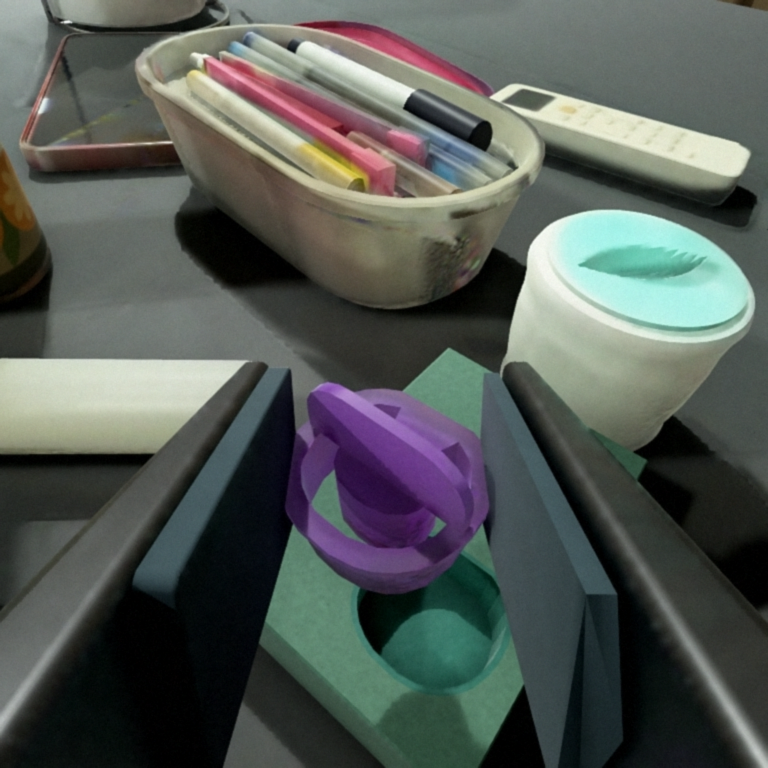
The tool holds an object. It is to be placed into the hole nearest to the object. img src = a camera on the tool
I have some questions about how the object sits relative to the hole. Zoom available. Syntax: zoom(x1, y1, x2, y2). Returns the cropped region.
zoom(190, 318, 640, 768)
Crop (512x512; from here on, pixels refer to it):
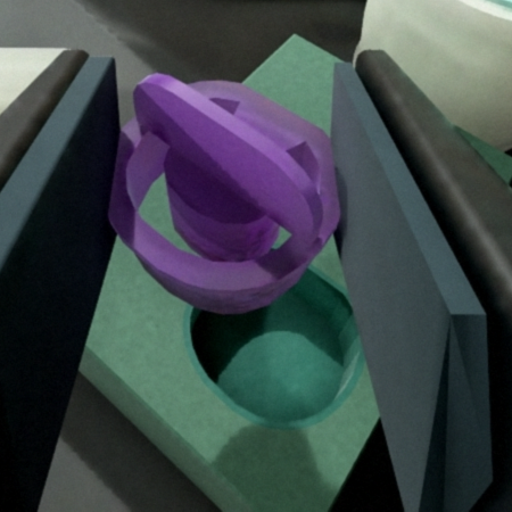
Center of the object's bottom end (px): (224, 218)
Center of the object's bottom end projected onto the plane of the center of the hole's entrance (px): (210, 316)
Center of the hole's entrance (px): (275, 326)
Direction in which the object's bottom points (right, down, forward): [0.01, 0.66, 0.75]
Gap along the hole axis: 35.7 mm
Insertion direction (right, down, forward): [-0.06, 0.67, 0.74]
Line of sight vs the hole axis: 21°
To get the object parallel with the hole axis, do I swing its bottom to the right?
No
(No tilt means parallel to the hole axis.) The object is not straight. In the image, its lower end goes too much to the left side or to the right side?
right
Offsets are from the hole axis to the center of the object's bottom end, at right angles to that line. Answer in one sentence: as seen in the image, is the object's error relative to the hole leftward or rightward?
Its error is leftward.
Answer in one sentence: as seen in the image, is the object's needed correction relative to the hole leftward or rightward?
Its needed correction is rightward.
